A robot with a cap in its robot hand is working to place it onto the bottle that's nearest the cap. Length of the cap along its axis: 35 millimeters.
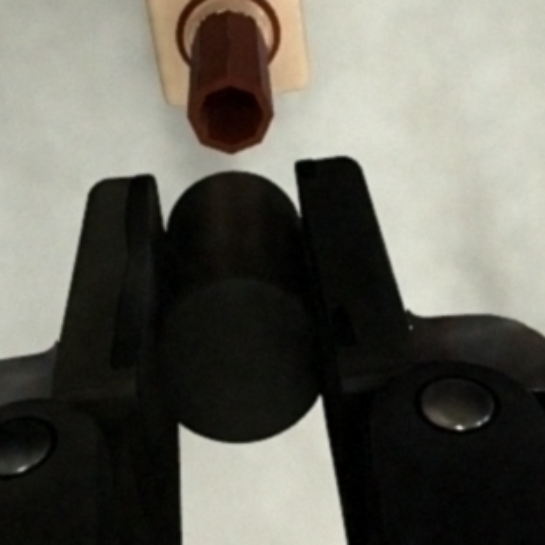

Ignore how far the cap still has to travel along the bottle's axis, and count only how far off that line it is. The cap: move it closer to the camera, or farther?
Closer
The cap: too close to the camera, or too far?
Too far
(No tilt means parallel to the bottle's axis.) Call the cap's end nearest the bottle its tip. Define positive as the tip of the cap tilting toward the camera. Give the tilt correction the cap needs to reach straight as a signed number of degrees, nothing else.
13
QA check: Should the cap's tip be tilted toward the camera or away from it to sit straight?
The tip should be tilted 13° toward the camera.
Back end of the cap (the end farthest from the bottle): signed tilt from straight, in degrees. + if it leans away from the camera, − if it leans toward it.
-13°
